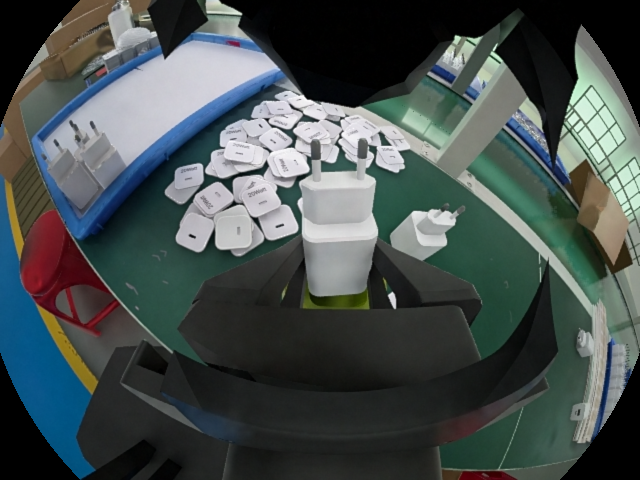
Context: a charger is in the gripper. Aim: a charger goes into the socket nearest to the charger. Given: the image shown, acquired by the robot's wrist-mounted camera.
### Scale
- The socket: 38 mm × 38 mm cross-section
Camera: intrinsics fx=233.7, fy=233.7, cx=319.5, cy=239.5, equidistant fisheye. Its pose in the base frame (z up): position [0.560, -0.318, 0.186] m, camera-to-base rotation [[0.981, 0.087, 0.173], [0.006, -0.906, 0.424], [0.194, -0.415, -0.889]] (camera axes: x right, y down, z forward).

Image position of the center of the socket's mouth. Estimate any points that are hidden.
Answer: (338, 277)

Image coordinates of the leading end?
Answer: (335, 272)

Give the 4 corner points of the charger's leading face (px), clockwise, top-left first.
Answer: (307, 253), (358, 250), (368, 293), (308, 297)

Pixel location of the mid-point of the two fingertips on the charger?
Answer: (336, 242)

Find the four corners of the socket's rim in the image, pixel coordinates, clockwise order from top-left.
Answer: (310, 248), (364, 253), (367, 307), (308, 305)

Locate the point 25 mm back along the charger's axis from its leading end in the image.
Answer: (337, 242)

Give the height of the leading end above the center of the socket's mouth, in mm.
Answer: 11.9

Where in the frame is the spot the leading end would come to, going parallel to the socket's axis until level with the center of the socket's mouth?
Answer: (331, 277)

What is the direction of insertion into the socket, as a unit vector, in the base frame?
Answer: [0.00, 0.00, -1.00]

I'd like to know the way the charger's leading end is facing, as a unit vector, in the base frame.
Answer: [0.21, -0.34, -0.92]

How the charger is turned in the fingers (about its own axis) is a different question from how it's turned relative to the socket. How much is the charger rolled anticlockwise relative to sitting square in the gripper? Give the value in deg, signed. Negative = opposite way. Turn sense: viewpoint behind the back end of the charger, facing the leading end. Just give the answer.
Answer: 6

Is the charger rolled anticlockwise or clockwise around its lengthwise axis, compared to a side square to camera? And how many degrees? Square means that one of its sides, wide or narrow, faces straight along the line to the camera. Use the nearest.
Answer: 7 degrees anticlockwise

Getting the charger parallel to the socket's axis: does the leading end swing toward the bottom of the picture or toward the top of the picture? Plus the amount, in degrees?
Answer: 20 degrees up

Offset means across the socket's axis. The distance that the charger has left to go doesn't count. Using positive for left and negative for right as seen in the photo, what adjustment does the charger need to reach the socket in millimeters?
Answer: -5.2 mm

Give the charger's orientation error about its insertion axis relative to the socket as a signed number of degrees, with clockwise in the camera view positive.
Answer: -2°

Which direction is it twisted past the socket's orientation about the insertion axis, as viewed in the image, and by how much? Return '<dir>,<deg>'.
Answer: counterclockwise,2

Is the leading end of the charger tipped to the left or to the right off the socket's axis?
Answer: Right

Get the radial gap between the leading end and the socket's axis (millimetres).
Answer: 5.2
